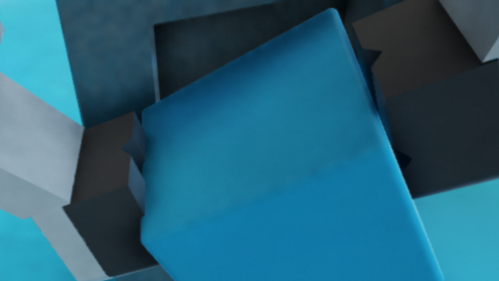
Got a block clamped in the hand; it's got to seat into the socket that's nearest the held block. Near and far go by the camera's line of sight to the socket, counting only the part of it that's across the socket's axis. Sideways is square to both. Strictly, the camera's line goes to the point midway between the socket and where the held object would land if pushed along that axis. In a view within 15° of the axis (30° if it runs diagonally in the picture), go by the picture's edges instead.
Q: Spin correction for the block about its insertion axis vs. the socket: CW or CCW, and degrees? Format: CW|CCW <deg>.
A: CW 25
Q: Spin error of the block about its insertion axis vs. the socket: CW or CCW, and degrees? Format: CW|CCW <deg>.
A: CCW 25
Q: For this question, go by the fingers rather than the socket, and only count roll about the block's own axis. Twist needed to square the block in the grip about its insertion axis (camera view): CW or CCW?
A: CW
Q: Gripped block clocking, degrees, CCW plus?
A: +8°
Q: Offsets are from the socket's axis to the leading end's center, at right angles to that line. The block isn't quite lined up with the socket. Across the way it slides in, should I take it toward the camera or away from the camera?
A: toward
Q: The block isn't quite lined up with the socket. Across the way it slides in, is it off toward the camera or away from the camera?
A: away
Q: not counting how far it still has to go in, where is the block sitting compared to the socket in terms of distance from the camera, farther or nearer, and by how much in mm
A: farther, 1.9 mm
